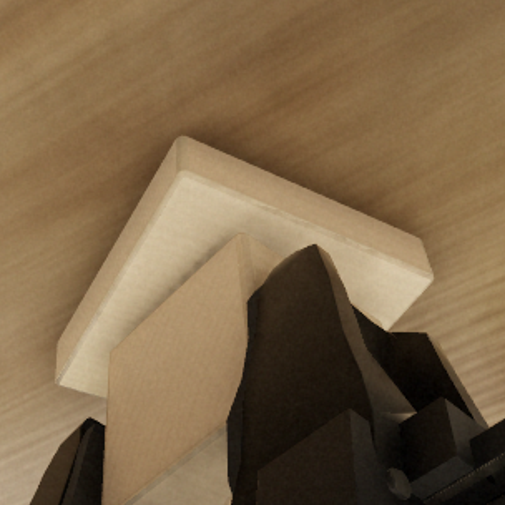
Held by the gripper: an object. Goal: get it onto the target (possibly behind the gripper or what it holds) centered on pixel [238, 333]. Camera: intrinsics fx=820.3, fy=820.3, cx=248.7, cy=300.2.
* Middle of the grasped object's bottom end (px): (245, 338)
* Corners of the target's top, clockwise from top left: (181, 169), (440, 277), (279, 450), (50, 386)
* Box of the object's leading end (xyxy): [105, 227, 385, 426]
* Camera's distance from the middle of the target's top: 12.8 cm
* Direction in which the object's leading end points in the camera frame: [-0.09, -0.68, 0.73]
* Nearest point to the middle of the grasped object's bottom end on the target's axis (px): (240, 348)
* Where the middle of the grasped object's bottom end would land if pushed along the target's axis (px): (243, 324)

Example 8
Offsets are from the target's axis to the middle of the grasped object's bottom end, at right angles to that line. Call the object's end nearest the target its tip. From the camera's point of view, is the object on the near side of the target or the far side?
The near side.

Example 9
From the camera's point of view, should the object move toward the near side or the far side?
Toward the far side.

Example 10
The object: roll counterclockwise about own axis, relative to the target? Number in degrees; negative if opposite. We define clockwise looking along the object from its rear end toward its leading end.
-12

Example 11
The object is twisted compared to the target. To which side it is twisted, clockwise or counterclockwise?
Clockwise

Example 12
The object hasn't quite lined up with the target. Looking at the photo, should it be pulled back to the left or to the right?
It should be pulled back to the left.

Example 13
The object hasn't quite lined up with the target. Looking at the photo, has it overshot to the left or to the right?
It has overshot to the right.
